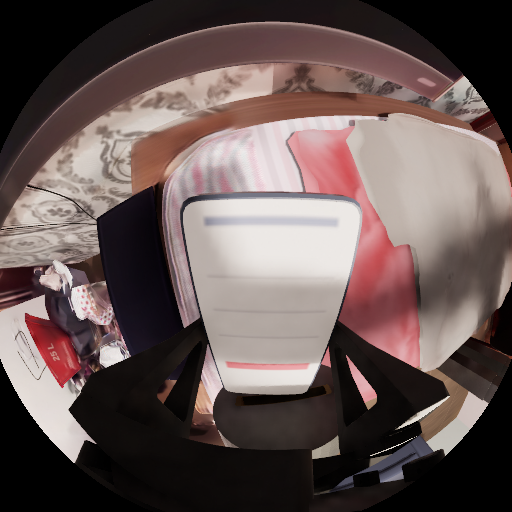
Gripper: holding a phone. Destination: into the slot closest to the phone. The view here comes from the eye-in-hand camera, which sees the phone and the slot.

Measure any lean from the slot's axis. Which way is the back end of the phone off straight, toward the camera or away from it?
Toward the camera, by 25°.

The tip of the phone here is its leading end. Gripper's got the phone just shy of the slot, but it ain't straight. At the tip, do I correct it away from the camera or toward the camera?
Toward

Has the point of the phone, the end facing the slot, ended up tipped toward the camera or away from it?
Away from it

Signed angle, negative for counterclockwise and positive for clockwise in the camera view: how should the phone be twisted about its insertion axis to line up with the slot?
-4°

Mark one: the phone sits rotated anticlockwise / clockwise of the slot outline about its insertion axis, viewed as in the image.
clockwise

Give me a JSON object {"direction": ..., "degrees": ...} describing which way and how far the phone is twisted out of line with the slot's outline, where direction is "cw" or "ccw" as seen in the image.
{"direction": "cw", "degrees": 4}

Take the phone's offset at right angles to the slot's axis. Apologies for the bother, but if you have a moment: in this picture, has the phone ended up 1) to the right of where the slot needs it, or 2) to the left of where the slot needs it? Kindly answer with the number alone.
2

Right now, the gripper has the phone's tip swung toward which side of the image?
Left

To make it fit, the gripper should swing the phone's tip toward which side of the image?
Right
